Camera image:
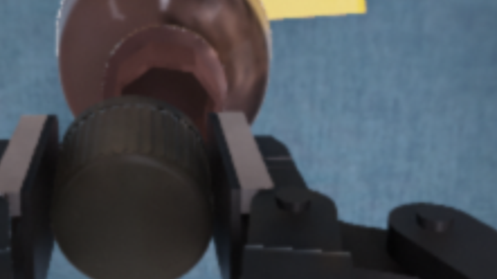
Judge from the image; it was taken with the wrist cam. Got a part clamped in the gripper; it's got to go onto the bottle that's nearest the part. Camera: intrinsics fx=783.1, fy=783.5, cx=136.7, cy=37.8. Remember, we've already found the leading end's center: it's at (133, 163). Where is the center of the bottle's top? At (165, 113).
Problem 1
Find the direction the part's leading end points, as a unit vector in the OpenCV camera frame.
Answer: [0.01, -0.42, 0.91]
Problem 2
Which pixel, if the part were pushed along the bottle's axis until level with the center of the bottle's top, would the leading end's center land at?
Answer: (135, 128)
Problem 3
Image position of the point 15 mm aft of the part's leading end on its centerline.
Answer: (132, 210)
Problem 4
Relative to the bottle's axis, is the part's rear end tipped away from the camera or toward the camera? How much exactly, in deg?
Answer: away, 10.6 degrees
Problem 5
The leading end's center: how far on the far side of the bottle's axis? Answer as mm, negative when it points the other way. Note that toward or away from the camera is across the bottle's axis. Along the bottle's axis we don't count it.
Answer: 3
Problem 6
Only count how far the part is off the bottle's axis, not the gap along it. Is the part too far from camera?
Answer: Yes
